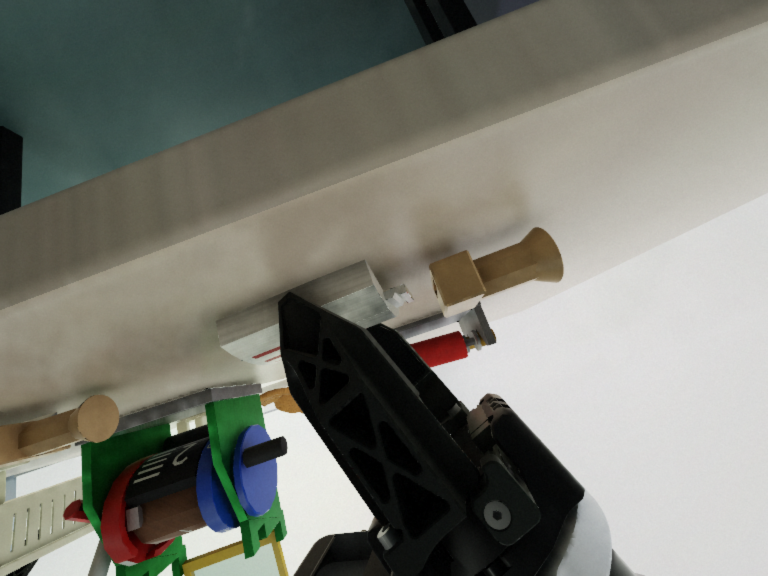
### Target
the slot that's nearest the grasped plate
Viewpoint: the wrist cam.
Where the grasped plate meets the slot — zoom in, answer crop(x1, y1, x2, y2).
crop(200, 180, 470, 450)
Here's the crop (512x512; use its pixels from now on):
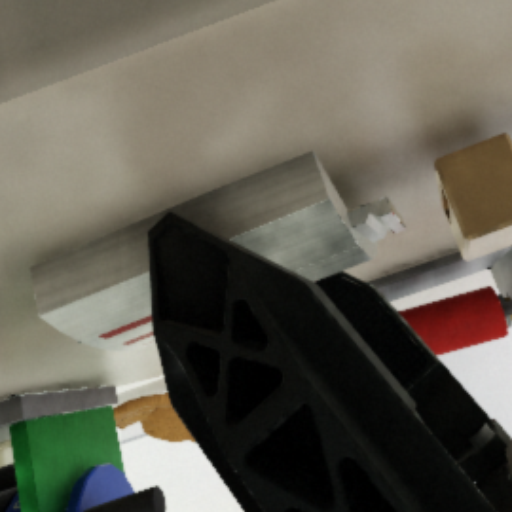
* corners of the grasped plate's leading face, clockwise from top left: (386, 195), (401, 216), (406, 229), (392, 211)
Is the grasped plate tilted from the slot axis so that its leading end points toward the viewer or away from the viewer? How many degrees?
toward, 1.4°
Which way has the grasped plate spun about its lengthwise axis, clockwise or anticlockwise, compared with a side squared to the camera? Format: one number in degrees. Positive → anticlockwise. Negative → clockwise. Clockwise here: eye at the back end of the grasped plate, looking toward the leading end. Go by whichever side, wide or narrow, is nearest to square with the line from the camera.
11.7
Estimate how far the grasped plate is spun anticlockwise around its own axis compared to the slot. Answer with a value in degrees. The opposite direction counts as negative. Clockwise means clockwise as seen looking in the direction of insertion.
-1.1
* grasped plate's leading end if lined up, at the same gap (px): (400, 222)
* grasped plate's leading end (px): (397, 214)
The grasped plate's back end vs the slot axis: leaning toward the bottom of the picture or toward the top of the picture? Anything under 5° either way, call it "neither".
neither
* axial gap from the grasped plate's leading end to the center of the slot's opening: 10.2 mm
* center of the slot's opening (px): (446, 206)
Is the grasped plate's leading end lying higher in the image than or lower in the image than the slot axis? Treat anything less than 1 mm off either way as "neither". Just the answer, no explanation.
higher
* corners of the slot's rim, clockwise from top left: (441, 184), (448, 202), (450, 224), (444, 209)
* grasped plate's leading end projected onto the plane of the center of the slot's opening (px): (442, 197)
